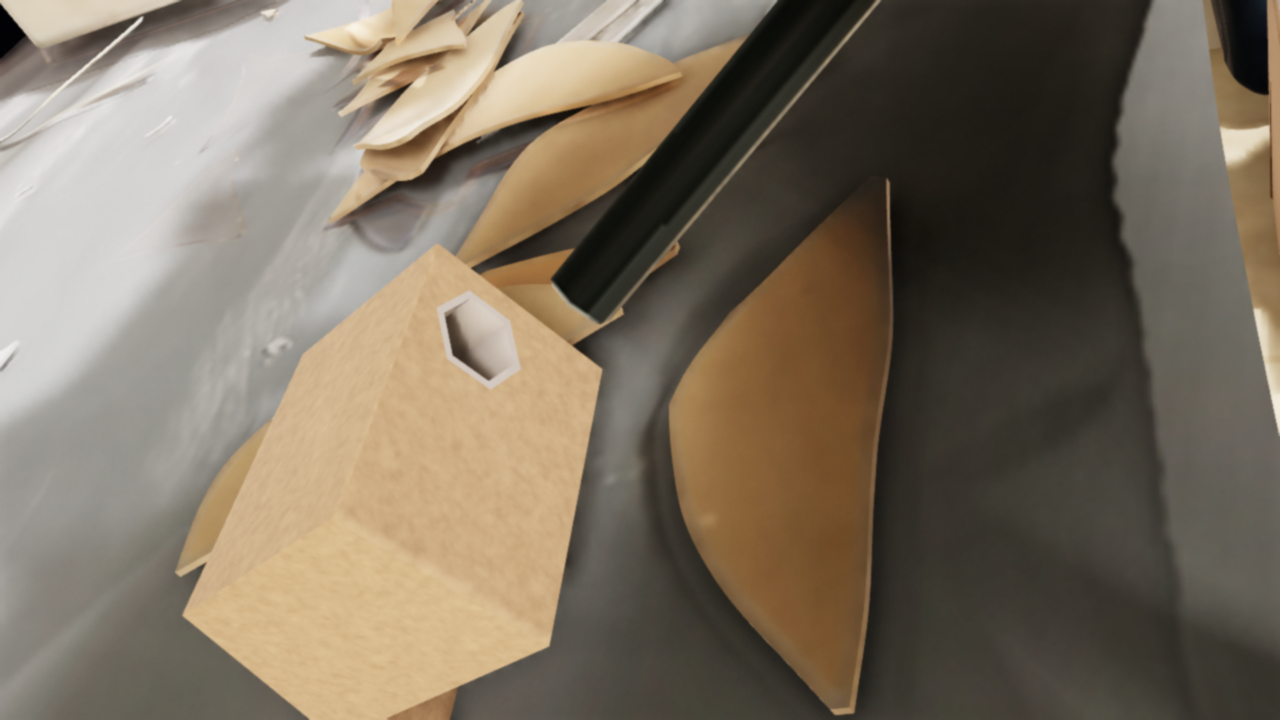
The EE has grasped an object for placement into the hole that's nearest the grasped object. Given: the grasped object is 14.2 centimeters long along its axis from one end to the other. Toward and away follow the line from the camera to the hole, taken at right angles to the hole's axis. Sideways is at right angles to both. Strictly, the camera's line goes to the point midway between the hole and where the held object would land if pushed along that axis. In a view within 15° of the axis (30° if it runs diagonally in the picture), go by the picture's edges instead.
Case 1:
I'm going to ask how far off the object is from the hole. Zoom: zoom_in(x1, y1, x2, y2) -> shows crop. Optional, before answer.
zoom_in(330, 20, 880, 570)
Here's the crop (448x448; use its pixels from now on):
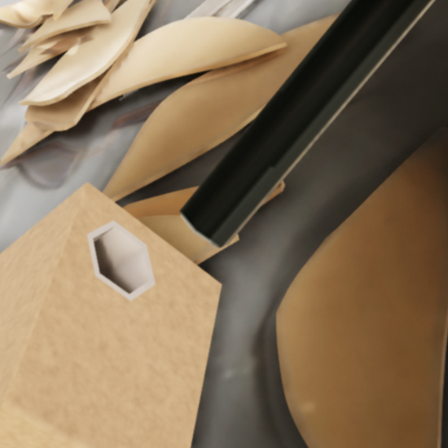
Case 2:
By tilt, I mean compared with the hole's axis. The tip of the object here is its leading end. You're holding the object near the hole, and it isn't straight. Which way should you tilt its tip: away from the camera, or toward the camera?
away
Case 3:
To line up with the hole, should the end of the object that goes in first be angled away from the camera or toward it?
away
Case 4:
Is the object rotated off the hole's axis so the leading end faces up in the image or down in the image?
Down
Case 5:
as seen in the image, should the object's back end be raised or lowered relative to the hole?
it should be lowered.
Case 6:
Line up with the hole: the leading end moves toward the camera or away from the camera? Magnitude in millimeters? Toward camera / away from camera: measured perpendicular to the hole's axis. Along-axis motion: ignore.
Away, 7.0 mm
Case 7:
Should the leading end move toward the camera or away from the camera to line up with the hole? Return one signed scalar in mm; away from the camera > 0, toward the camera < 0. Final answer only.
7.0
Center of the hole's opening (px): (122, 259)
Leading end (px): (201, 231)
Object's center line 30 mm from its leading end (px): (339, 65)
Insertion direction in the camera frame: [-0.70, 0.44, 0.56]
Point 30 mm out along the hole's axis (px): (251, 166)
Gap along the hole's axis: 21.3 mm
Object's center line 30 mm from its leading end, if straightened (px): (363, 119)
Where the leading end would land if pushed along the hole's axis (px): (110, 294)
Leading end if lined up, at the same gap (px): (210, 196)
